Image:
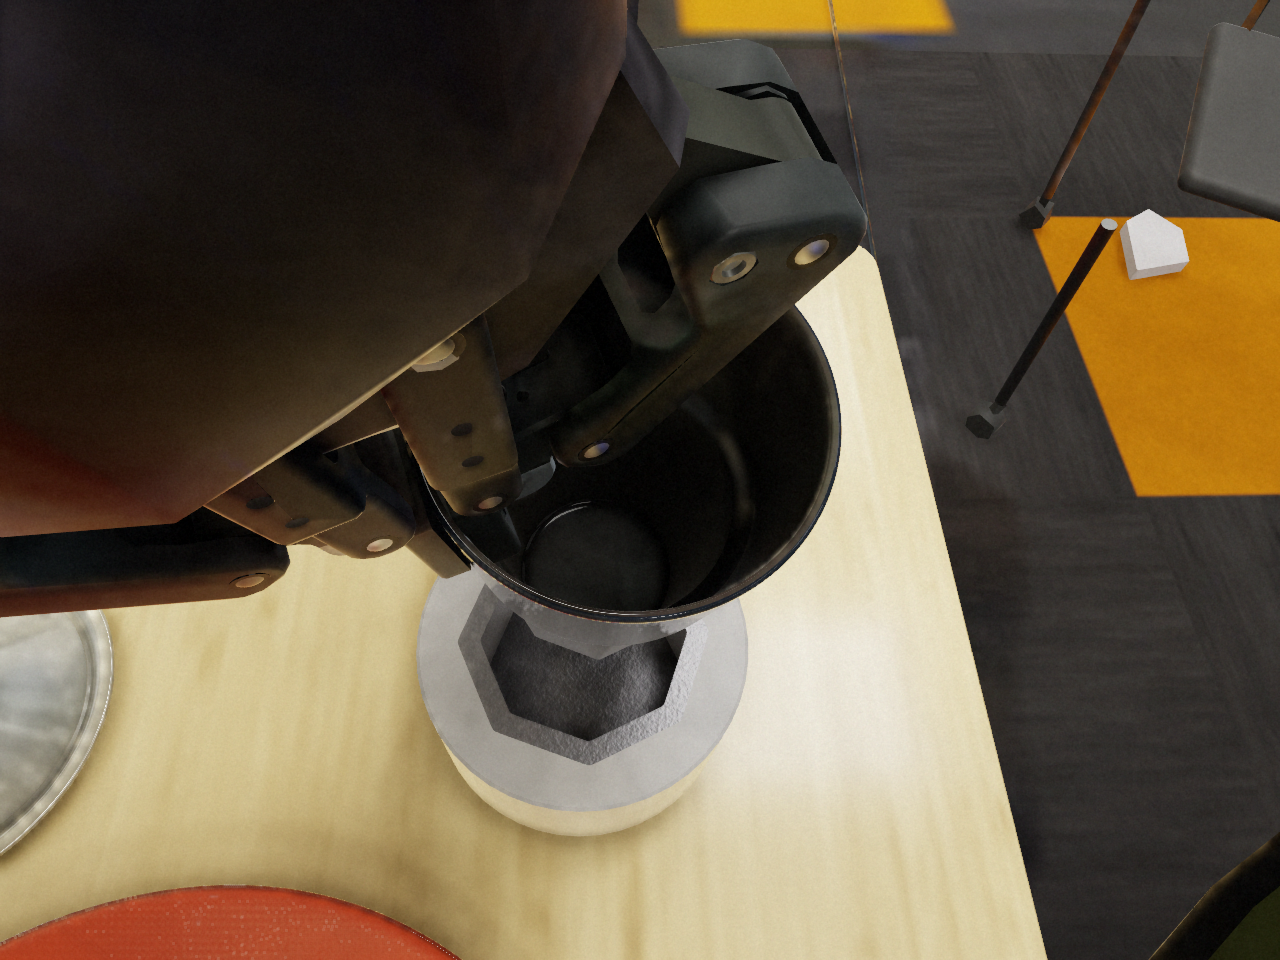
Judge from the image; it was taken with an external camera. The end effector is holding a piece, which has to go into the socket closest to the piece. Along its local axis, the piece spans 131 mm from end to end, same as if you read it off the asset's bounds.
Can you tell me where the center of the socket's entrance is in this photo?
(584, 636)
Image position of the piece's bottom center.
(595, 573)
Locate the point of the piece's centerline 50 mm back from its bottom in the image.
(603, 530)
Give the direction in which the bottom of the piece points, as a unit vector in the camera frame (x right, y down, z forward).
[-0.10, 0.33, 0.94]
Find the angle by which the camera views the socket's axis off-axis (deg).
20 degrees
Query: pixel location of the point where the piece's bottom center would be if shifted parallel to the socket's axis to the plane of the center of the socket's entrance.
(594, 580)
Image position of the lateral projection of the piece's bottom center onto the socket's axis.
(585, 630)
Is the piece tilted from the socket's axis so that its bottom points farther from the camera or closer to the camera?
farther
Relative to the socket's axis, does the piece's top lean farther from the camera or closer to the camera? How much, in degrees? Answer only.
closer, 11 degrees
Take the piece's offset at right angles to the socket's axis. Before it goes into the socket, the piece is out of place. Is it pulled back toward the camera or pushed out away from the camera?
Pushed out
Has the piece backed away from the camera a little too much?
Yes
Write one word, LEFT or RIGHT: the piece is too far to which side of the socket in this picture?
RIGHT
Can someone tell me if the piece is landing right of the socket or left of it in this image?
It's landing right of it.
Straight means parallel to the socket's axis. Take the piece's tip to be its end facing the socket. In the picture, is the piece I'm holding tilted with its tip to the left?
Yes
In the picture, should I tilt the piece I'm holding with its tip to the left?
No
